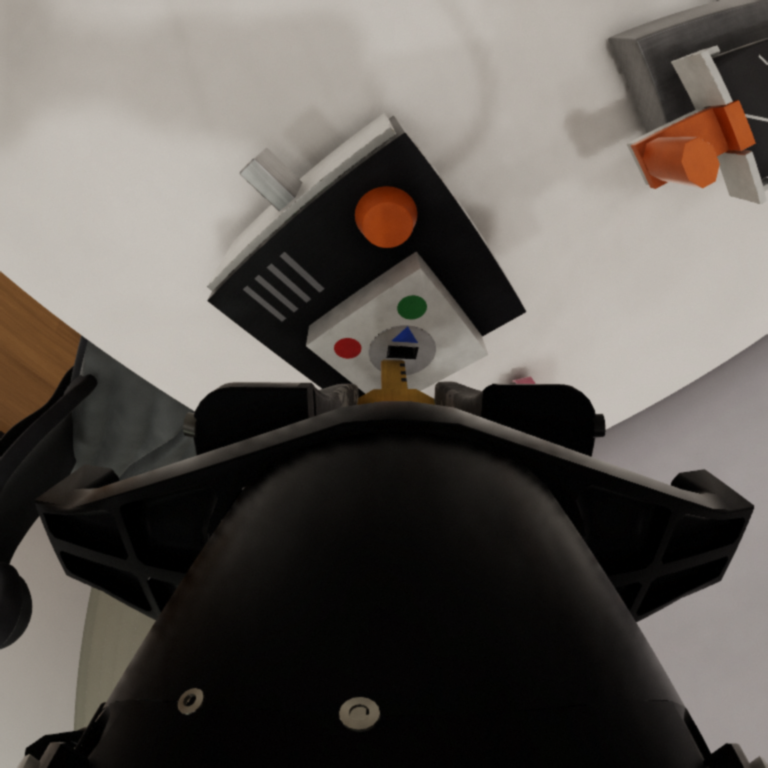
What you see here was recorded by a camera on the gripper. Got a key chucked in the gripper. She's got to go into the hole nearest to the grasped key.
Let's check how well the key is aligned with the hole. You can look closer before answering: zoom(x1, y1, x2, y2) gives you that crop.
zoom(330, 330, 450, 450)
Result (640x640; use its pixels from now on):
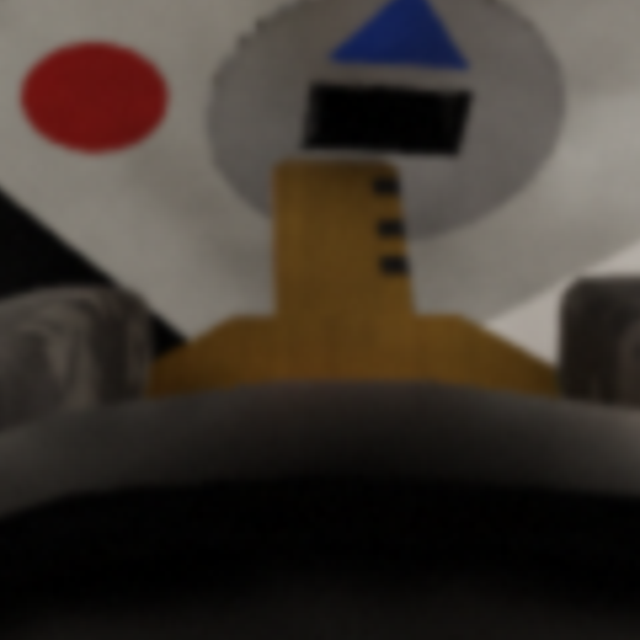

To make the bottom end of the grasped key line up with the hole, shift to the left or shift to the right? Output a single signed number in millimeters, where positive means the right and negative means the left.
4.7

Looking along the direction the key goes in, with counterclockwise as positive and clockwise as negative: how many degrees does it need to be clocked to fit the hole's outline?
-6°

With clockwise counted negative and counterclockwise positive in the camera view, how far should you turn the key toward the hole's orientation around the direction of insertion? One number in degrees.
-6°

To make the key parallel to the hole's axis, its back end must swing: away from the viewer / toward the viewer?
away

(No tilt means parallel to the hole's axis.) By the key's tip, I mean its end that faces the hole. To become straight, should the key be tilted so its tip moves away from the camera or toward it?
It should be tilted so its tip moves toward the camera.

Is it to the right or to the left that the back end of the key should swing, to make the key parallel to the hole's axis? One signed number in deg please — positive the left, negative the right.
-1

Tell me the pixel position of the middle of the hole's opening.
(386, 120)

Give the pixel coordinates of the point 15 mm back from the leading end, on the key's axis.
(340, 271)

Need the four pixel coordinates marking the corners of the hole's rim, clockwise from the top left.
(318, 88), (464, 96), (451, 150), (309, 143)

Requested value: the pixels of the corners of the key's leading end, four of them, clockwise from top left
(277, 151), (389, 151), (388, 183), (277, 184)

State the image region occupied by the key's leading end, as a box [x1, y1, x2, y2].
[277, 151, 389, 184]

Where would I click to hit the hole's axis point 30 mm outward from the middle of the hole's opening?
(420, 398)

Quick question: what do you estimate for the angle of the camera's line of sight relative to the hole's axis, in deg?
42°

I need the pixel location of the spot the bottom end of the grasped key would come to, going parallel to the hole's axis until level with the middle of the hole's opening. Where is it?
(328, 120)
